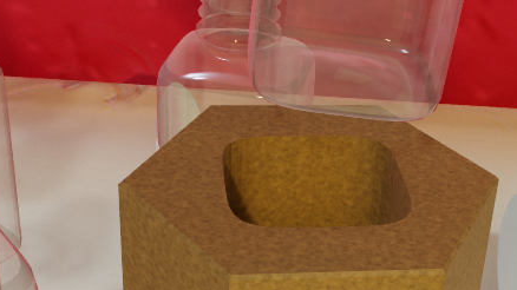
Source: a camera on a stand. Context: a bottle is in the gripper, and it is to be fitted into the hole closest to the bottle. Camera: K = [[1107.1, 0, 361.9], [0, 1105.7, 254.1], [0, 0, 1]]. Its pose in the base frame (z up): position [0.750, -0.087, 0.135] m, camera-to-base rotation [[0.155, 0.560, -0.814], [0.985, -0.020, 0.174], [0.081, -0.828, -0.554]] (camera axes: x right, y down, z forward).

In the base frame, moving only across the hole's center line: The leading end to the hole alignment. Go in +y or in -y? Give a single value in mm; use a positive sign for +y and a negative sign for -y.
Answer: -2

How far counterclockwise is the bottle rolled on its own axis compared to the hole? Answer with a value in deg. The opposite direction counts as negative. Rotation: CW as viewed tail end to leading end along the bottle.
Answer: -5.6

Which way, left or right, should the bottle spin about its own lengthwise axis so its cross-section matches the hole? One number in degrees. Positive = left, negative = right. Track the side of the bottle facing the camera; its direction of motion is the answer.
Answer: -5.6

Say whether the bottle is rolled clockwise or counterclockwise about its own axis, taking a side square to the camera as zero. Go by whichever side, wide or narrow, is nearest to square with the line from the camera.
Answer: counterclockwise

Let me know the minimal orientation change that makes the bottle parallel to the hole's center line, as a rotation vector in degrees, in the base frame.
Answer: [5, -1, 0]

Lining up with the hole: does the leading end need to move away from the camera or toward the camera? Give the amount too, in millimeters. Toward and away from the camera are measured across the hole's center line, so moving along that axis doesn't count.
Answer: away, 5 mm

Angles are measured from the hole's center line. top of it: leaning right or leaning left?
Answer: right

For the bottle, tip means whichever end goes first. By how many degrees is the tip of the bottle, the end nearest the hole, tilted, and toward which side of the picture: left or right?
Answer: 4.9° to the left

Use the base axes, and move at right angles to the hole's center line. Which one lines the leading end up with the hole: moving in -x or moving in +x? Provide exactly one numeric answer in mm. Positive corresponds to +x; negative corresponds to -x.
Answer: -5

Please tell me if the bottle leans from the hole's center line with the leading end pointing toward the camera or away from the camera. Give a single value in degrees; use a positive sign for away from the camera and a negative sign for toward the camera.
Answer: 0.0

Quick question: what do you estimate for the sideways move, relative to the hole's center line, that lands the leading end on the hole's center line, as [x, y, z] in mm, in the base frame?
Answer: [-5.0, -2.1, 0.0]
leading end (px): (339, 80)
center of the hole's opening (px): (314, 178)
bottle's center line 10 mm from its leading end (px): (350, 19)
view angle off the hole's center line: 60.1°
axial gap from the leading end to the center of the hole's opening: 20 mm
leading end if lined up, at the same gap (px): (322, 66)
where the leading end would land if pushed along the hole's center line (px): (331, 193)
